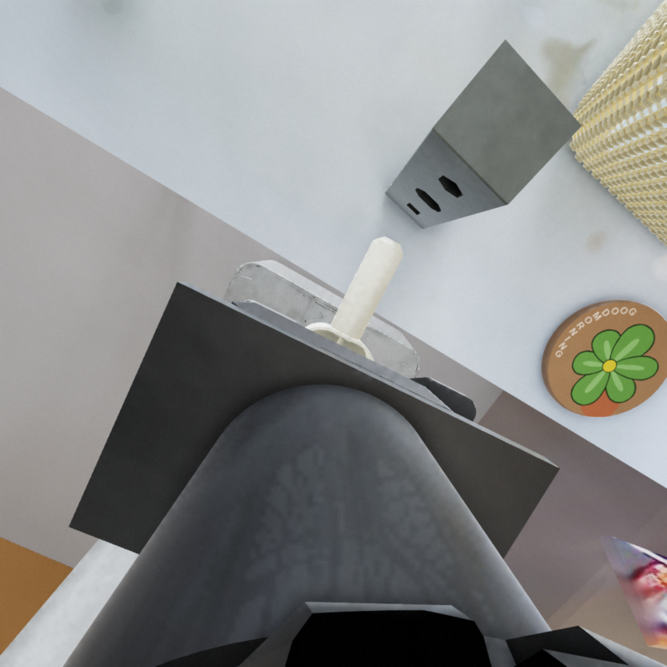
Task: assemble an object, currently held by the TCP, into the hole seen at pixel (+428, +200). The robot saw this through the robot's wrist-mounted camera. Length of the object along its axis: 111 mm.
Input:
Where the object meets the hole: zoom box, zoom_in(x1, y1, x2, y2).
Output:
zoom_in(290, 100, 560, 370)
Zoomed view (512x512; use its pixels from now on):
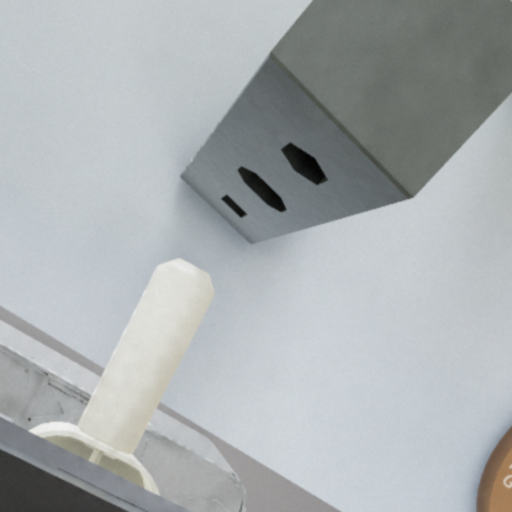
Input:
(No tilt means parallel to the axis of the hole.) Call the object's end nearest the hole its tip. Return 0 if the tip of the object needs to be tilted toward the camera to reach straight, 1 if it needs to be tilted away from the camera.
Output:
0
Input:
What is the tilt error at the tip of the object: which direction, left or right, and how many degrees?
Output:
Left, 14°
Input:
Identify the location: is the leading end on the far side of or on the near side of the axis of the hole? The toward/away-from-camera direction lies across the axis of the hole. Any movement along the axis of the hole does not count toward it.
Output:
Near side
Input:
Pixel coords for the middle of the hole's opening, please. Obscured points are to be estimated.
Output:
x=261, y=189
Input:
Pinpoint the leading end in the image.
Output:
x=192, y=267
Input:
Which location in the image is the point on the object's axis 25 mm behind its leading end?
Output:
x=149, y=350
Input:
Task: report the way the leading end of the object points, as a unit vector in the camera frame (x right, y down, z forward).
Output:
[0.45, -0.89, -0.10]
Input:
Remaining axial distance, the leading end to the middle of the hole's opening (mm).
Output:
30.7 mm
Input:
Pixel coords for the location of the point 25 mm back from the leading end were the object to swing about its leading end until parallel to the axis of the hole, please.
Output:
x=130, y=338
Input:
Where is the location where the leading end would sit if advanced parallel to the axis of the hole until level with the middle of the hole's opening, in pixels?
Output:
x=273, y=173
